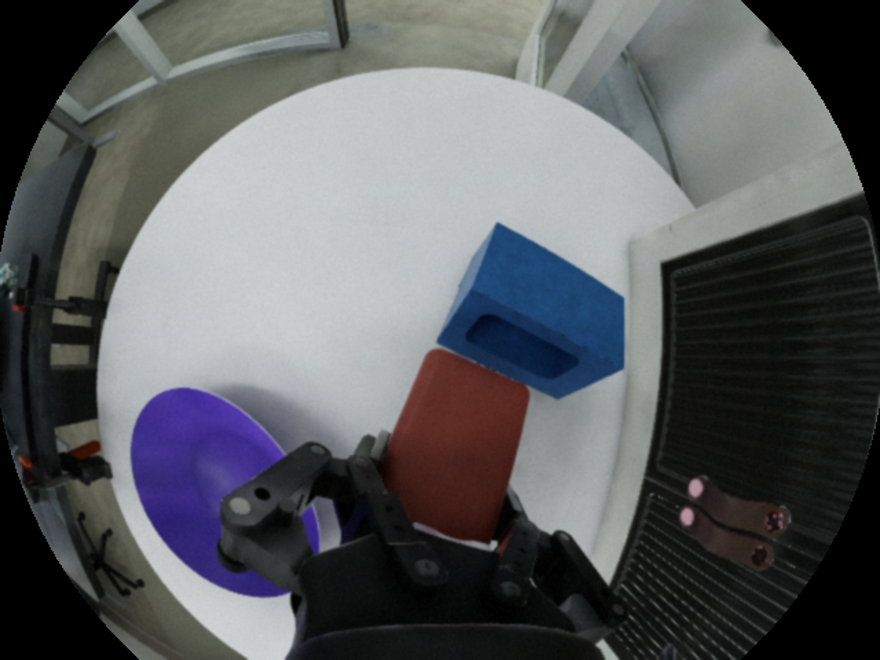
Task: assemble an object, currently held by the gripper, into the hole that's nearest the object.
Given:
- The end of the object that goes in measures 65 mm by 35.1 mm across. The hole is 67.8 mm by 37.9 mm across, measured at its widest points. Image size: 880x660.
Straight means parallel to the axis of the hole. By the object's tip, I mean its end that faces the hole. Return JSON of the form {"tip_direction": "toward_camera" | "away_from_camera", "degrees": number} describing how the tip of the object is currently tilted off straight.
{"tip_direction": "away_from_camera", "degrees": 2}
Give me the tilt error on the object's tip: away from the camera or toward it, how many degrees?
Away from the camera, 2°
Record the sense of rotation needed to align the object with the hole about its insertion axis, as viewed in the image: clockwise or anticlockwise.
clockwise
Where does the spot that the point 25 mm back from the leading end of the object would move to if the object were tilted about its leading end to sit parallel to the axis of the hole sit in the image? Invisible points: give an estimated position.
(462, 411)
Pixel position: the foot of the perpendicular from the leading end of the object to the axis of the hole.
(514, 379)
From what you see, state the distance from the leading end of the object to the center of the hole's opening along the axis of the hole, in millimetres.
20.1
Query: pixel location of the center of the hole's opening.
(522, 350)
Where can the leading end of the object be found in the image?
(475, 373)
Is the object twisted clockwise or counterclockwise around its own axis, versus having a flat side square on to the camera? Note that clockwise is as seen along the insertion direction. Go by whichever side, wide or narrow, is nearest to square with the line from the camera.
clockwise
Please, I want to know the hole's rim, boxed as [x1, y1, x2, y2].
[461, 309, 585, 381]
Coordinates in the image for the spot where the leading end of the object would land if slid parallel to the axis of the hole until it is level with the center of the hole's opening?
(485, 346)
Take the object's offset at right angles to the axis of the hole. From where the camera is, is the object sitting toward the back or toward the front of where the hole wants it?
back
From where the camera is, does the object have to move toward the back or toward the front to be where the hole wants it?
front
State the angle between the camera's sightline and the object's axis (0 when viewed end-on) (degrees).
63
